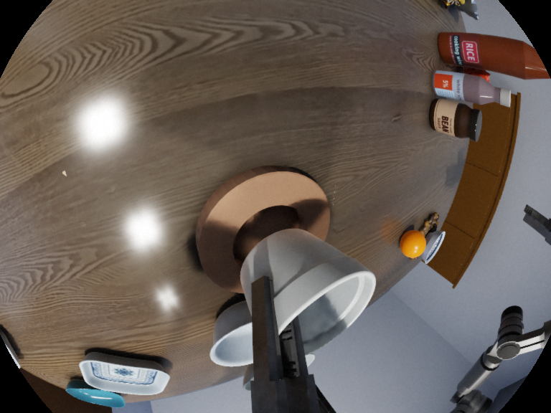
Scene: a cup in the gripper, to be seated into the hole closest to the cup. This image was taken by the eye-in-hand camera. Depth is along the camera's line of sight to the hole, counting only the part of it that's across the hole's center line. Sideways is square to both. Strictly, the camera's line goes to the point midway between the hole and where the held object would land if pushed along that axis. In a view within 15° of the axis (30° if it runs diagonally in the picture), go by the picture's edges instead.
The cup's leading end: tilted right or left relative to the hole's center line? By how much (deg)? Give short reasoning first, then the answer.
Leading end at [280, 264]
50 mm back along its center line: [314, 307]
If it were straight, that would be at [313, 308]
The difference has a component of 1.7 px right
At about 1.48 px/mm, that's 1.7 / 1.48 = 1.1 mm
Its rear end leans asin(1.1 / 50) = 1° that way, so its leading end points left
So: left, 1°
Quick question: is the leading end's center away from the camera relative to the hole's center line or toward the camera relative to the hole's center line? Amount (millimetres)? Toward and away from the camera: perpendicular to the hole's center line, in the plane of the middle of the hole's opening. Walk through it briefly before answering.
Leading end at [280, 264], hole at [272, 242]
Gap along the axis ≈ 29.9 mm
Pushed straight in, it lands at [265, 244]
Its miss has a component of 2.9 px toward the camera
Scale that way ≈ 0.77 px/mm
Offset = 2.9 / 0.77 = 3.8 mm
So: toward, 3.8 mm
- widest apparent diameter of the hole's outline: 82 px
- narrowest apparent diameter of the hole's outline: 59 px
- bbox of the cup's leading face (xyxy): [239, 227, 314, 294]
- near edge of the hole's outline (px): [252, 215]
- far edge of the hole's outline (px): [287, 263]
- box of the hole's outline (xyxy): [232, 205, 306, 273]
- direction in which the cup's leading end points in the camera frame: [-0.46, -0.41, 0.79]
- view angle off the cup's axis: 50°
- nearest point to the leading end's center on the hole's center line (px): [287, 262]
